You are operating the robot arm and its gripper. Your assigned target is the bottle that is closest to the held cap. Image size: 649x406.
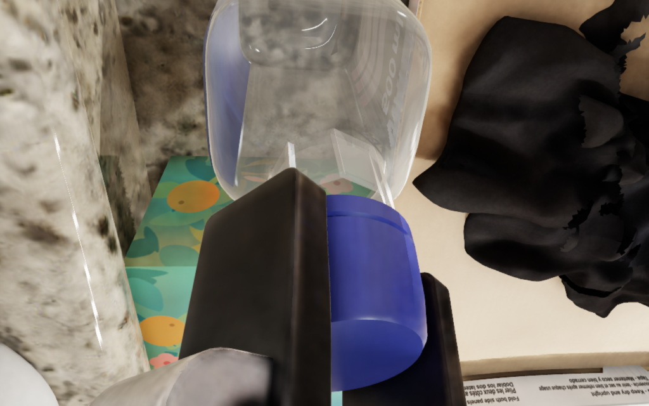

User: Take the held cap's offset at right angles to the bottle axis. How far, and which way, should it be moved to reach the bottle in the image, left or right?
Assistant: 2 mm right
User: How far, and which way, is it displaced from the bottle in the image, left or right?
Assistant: 2 mm left
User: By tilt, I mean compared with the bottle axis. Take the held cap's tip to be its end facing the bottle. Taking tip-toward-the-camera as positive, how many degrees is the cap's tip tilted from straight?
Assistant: 11.3 degrees
